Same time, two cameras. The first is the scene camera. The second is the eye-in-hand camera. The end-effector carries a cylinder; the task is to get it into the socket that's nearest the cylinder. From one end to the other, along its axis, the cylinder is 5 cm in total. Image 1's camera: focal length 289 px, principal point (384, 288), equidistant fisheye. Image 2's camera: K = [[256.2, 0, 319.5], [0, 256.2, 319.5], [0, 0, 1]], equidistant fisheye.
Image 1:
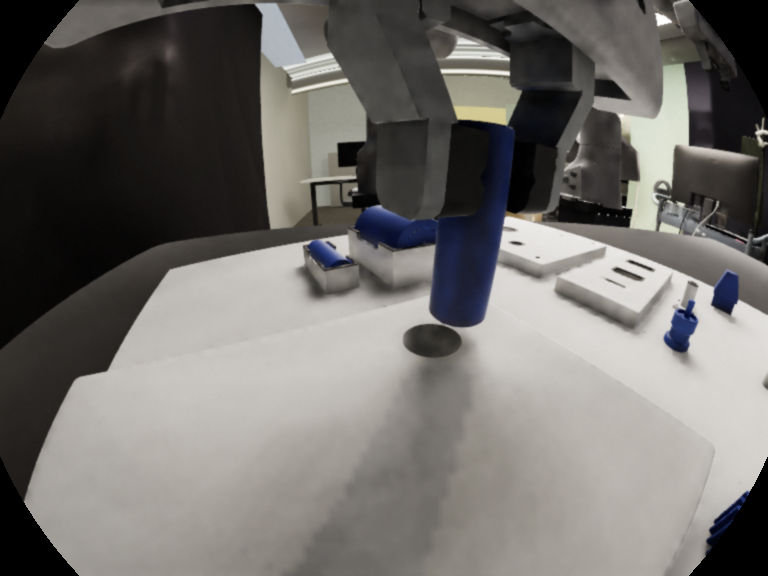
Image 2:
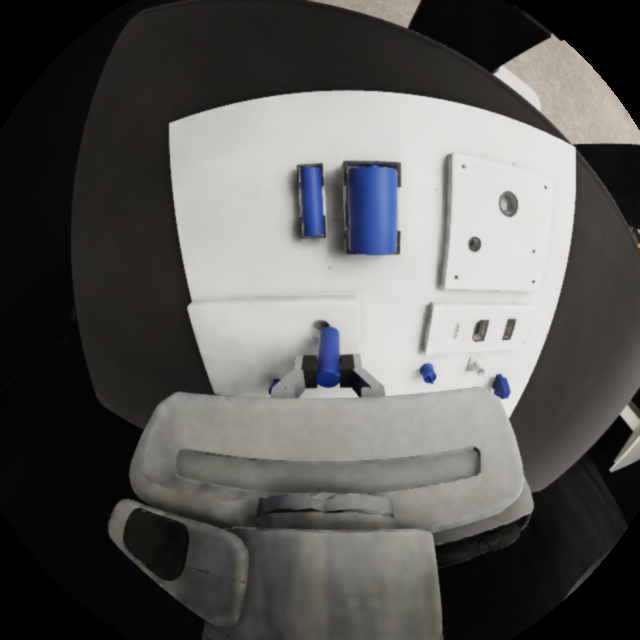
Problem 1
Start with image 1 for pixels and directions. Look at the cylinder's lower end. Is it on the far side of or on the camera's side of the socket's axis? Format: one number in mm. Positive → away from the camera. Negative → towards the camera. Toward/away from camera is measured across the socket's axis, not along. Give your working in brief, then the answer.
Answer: Image 1: leading end at (457, 311), socket at (431, 339)
Image 2: leading end at (329, 334), socket at (320, 329)
Let g be the gap along the axis, d the offset away from image 1's camera, and s the offset to the right in image 1
s ≈ 6.5 mm
In image 1 it looks 8.1 mm out along the axis: 0.83 g + 0.56 d - 0.03 s = 8.1
In image 2 it looks 3.4 mm out along the axis: 0.49 g - 0.74 d + 0.45 s = 3.4
Solving: g = 7.2 mm, d = 4.1 mm
Final answer: 4.1
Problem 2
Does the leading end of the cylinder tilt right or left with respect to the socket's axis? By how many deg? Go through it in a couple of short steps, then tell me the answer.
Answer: Leading end at (457, 311)
30 mm back along its center line: (472, 206)
If it were straight, that would be at (464, 203)
The difference has a component of 7.9 px right
At about 4.06 px/mm, that's 7.9 / 4.06 = 1.9 mm
Its rear end leans asin(1.9 / 30) = 4° that way, so its leading end points left
Final answer: left, 4°
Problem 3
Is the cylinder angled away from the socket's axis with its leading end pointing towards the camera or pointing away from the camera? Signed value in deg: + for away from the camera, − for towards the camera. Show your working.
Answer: If it were straight, the cylinder would be seen about 62° from end-on
It's seen about 57° from end-on
Its rear end leans 62 - 57 = 5° towards the camera, so its leading end points away from the camera
Final answer: 5
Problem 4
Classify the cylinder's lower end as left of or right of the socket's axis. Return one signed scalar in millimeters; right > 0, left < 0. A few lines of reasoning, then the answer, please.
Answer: Leading end at (457, 311), socket at (431, 339)
Gap along the axis ≈ 7.3 mm
Pushed straight in, it lands at (454, 333)
Its miss has a component of 22.3 px right
Scale that way ≈ 3.44 px/mm
Offset = 22.3 / 3.44 = 6.5 mm
Final answer: 6.5
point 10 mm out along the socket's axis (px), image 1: (433, 307)
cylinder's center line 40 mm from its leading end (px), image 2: (328, 369)
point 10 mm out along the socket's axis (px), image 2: (319, 335)
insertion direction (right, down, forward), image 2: [0.06, -0.45, 0.89]
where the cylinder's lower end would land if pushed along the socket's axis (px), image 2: (329, 330)
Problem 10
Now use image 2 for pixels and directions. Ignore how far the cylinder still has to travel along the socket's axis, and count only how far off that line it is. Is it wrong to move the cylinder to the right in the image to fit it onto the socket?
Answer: Yes
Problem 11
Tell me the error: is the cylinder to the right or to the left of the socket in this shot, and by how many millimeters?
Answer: To the right, 7.7 millimeters
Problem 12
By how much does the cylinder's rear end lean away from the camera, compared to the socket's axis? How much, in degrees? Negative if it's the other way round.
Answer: 6
